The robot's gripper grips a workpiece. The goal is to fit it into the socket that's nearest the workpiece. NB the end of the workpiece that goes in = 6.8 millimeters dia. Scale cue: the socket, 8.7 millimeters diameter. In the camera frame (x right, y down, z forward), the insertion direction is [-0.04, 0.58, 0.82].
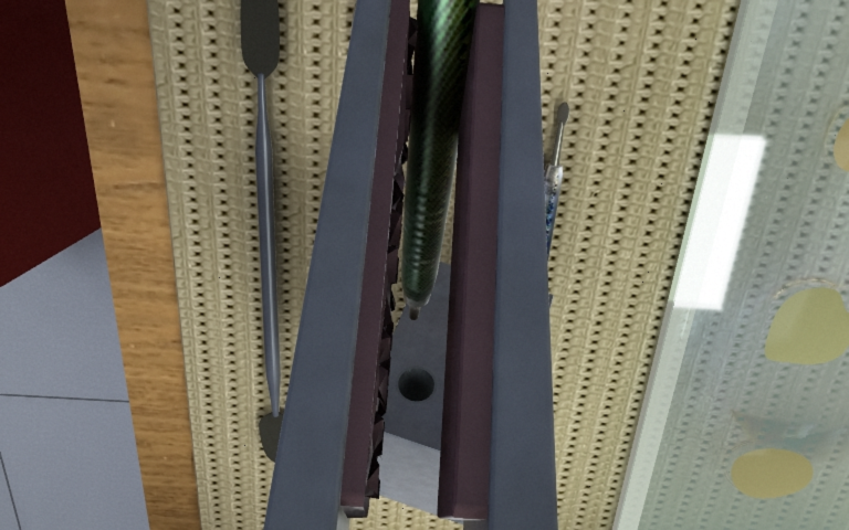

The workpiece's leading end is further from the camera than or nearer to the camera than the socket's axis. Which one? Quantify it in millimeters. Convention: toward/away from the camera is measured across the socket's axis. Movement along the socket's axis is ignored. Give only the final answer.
nearer, 2.0 mm

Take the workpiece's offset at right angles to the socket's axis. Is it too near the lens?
Yes

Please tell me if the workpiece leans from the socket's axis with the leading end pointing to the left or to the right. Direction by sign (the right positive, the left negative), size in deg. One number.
-1

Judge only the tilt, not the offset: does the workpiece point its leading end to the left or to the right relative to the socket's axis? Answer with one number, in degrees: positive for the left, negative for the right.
1
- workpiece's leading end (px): (413, 317)
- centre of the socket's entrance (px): (416, 384)
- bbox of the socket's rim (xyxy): [398, 368, 434, 401]
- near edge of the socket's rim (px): (415, 401)
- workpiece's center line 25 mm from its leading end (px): (421, 242)
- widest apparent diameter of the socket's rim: 37 px
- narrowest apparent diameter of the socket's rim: 33 px
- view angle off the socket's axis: 26 deg
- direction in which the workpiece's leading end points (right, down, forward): [-0.06, 0.57, 0.82]
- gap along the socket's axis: 34.0 mm
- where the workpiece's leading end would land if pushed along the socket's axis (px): (409, 392)
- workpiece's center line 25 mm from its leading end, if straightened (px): (418, 240)
